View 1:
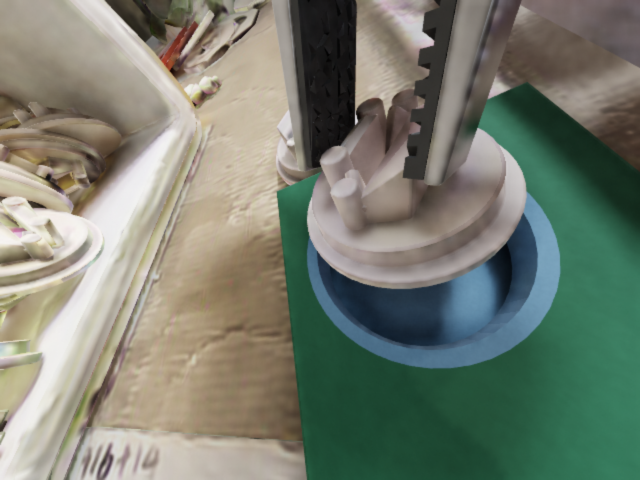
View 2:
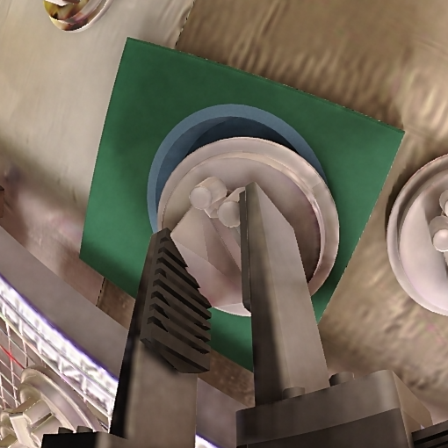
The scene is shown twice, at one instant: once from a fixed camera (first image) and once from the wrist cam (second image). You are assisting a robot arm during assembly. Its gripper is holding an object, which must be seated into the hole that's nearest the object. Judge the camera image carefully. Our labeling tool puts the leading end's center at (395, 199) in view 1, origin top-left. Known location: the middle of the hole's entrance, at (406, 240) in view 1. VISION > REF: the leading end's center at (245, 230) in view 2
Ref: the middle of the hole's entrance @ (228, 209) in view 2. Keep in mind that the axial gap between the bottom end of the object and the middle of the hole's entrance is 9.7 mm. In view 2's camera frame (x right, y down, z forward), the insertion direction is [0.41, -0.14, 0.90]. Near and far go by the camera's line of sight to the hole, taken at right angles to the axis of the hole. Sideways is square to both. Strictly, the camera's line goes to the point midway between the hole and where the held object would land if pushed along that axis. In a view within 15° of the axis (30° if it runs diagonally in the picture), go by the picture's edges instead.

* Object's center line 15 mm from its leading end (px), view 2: (234, 243)
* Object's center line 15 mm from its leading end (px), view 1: (389, 167)
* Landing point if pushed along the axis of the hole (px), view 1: (396, 212)
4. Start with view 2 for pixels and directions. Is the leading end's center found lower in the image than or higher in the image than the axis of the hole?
Lower
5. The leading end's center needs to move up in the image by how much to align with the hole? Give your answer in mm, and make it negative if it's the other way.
10.0
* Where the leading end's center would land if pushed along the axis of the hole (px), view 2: (256, 224)
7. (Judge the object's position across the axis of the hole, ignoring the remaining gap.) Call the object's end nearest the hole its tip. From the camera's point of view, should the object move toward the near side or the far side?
Toward the far side.
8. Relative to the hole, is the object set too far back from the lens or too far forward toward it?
Too far forward toward the lens, 7.9 mm.
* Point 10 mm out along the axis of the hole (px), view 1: (406, 229)
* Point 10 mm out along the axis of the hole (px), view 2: (216, 214)
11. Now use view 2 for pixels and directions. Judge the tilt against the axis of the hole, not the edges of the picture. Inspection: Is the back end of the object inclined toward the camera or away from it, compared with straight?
The back end is inclined 7.5° toward the camera.
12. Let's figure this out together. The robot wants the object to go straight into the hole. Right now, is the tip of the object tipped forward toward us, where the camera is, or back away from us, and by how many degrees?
Back away from us, 7.5 degrees.
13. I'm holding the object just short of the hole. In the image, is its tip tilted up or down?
Up
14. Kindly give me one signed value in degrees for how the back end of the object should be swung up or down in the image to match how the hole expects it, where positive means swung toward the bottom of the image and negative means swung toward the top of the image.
-7.2°
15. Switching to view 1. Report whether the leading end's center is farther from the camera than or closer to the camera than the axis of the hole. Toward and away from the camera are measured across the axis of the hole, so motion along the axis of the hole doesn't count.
Farther
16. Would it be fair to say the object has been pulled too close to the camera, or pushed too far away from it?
pushed
